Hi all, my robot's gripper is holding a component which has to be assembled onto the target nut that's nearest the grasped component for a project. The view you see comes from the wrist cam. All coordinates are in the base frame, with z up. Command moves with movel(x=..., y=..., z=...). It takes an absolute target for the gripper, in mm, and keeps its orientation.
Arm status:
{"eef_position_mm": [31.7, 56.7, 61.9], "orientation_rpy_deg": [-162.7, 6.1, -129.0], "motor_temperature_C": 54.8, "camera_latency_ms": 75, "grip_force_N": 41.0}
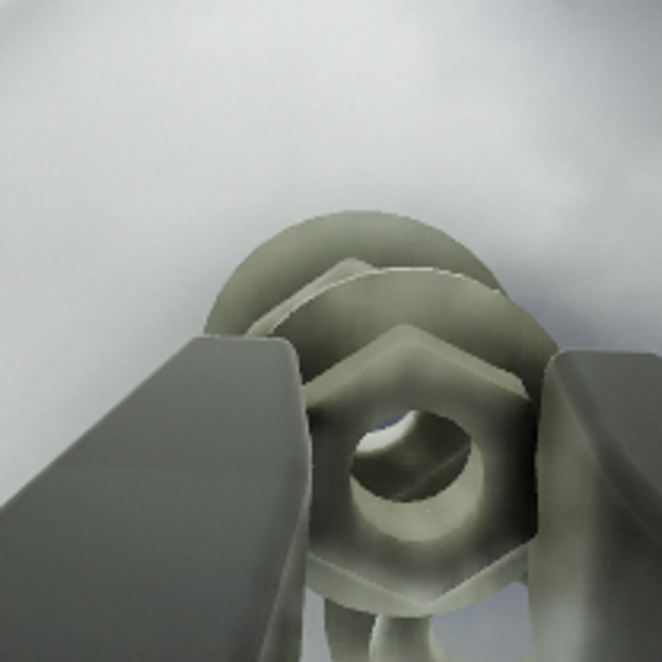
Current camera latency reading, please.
75 ms

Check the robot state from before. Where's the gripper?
[31.7, 56.7, 61.9]
